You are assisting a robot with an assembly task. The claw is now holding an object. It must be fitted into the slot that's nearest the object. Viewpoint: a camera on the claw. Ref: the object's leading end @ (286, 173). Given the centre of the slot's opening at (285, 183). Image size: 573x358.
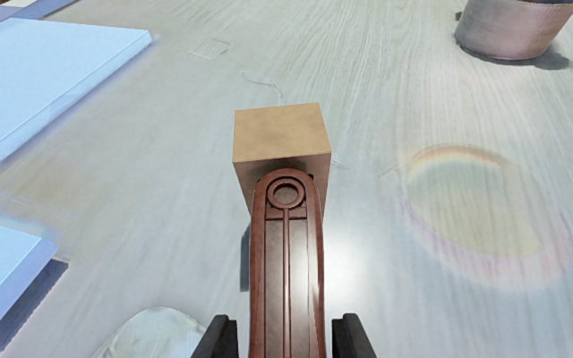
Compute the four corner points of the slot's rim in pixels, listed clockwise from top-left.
(256, 179), (313, 173), (313, 187), (259, 192)
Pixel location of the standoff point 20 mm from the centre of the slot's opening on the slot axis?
(289, 216)
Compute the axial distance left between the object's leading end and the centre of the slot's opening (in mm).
4.6
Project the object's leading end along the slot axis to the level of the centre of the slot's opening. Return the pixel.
(285, 166)
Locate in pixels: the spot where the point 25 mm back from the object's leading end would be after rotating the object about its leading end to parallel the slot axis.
(291, 221)
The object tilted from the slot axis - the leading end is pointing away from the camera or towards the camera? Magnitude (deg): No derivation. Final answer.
1° away
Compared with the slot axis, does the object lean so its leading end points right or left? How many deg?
5° right
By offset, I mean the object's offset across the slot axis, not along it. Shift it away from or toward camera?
Away
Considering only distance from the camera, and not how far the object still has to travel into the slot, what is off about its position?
It is too close to the camera
